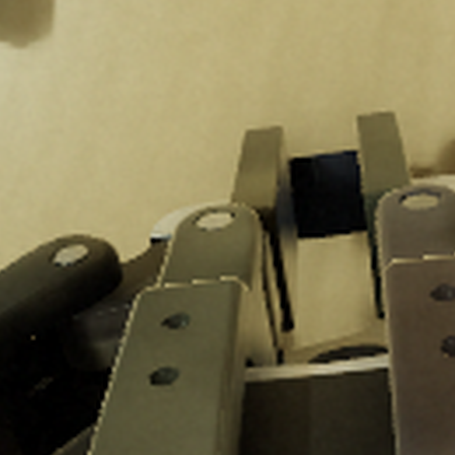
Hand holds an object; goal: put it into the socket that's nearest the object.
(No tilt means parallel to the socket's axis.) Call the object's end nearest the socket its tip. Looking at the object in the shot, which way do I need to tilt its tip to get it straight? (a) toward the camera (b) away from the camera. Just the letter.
b
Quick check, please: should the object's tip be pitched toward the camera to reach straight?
No
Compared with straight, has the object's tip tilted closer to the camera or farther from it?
Closer to the camera.
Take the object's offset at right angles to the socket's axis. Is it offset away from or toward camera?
Away
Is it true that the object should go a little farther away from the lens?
No
